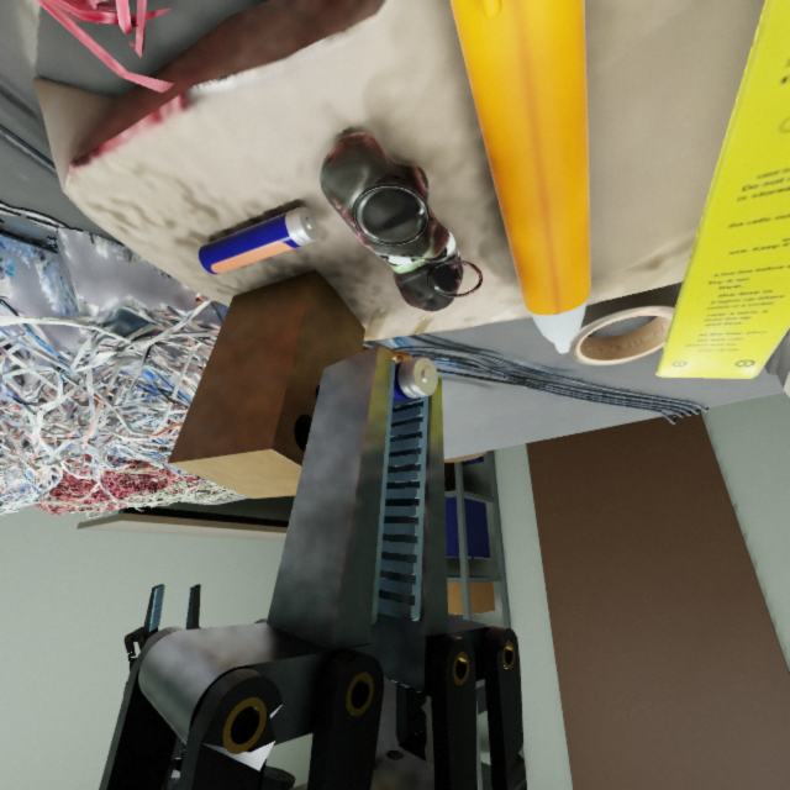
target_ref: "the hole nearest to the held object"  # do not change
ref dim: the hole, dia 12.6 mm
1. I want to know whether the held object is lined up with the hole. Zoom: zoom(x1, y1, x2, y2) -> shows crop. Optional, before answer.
zoom(230, 280, 410, 460)
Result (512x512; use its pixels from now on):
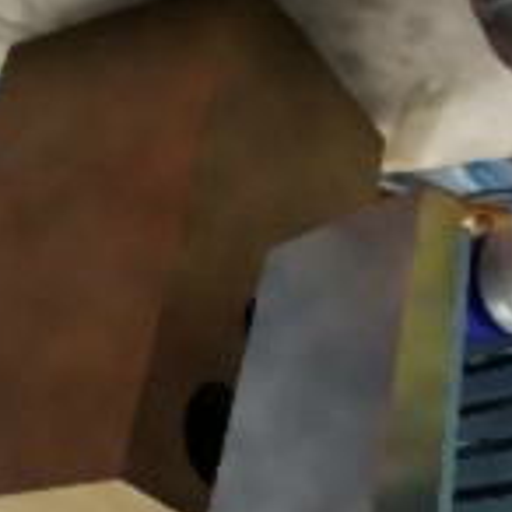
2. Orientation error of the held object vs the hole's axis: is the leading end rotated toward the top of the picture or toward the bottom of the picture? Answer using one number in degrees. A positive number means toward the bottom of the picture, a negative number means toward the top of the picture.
-1
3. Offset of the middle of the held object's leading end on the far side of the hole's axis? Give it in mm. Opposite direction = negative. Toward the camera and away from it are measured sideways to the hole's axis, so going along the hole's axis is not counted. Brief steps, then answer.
Leading end at (278, 327), hole at (219, 435)
Gap along the axis ≈ 6.3 mm
Pushed straight in, it lands at (233, 336)
Its miss has a component of 31.3 px further from the camera
Scale that way ≈ 5.13 px/mm
Offset = 31.3 / 5.13 = 6.1 mm
Final answer: 6.1
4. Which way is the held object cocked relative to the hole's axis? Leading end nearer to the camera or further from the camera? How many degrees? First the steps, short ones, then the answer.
If it were straight, the held object would be seen about 57° from end-on
It's seen about 35° from end-on
Its back end leans 57 - 35 = 22° nearer to the camera, so its leading end points further from the camera
Final answer: Further, 22°
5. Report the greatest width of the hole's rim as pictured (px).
110 px
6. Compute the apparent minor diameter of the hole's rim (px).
67 px
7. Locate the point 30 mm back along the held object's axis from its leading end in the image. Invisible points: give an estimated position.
(454, 292)
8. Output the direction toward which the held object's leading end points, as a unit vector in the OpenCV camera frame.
[-0.70, 0.12, 0.71]
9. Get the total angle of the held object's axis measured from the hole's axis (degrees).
22°
